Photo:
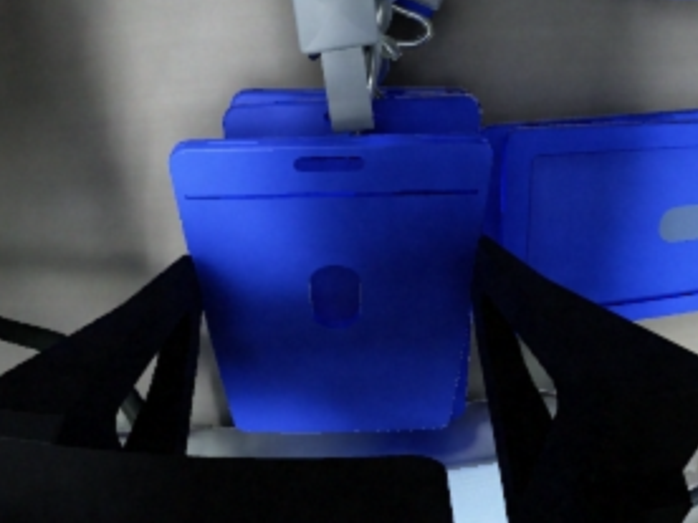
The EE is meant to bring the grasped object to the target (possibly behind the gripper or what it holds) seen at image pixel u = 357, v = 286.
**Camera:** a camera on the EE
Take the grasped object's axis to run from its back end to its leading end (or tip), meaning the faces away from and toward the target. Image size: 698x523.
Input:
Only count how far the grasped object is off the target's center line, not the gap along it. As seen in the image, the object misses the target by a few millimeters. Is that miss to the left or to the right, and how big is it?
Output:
To the left, 6.2 mm
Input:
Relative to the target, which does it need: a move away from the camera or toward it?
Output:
away
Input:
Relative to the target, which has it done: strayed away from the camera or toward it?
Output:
toward
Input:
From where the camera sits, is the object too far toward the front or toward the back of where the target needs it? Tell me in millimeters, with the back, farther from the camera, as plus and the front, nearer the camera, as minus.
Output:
-3.1 mm
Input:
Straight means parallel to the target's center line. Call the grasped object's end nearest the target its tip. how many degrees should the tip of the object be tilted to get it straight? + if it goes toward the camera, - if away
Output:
-17°
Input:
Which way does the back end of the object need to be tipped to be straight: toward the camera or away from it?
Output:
The back end needs to be tipped toward the camera.
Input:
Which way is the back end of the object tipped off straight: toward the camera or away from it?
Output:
The back end is tipped away from the camera.
